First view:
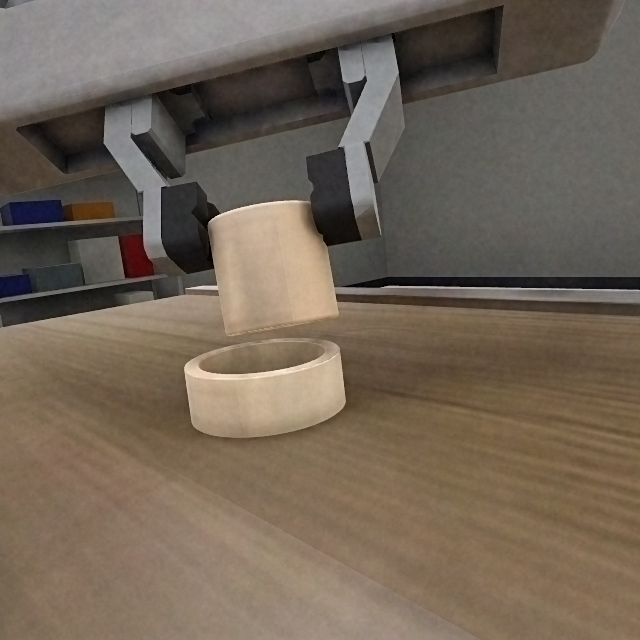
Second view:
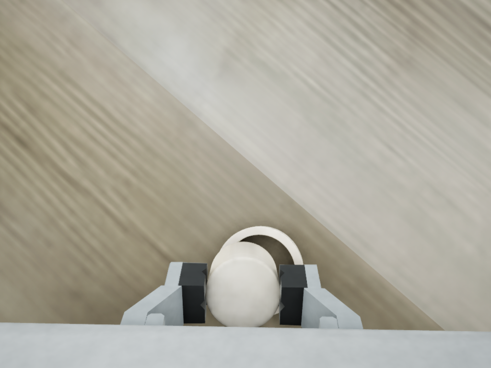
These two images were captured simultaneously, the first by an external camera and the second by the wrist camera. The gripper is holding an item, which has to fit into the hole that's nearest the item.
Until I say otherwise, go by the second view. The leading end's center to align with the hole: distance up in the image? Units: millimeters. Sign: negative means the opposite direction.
0.4

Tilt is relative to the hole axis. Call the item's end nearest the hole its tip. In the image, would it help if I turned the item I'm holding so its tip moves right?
Yes

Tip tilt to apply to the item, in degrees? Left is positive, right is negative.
-5°

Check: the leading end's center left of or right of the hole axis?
Left

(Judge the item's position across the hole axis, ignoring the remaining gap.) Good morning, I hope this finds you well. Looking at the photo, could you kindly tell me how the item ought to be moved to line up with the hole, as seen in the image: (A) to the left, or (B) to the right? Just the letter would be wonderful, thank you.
B

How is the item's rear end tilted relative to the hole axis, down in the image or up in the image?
Down
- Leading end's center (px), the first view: (283, 326)
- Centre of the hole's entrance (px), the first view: (262, 356)
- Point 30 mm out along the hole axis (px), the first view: (248, 240)
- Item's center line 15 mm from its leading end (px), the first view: (273, 269)
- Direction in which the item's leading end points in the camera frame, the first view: [0.17, 0.99, -0.01]
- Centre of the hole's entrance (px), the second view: (258, 271)
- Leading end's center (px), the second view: (243, 273)
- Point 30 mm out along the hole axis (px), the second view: (253, 279)
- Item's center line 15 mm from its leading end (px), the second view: (243, 283)
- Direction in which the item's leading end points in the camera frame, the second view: [0.00, -0.11, 0.99]
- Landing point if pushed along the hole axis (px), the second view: (245, 272)
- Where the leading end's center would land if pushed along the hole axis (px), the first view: (286, 354)
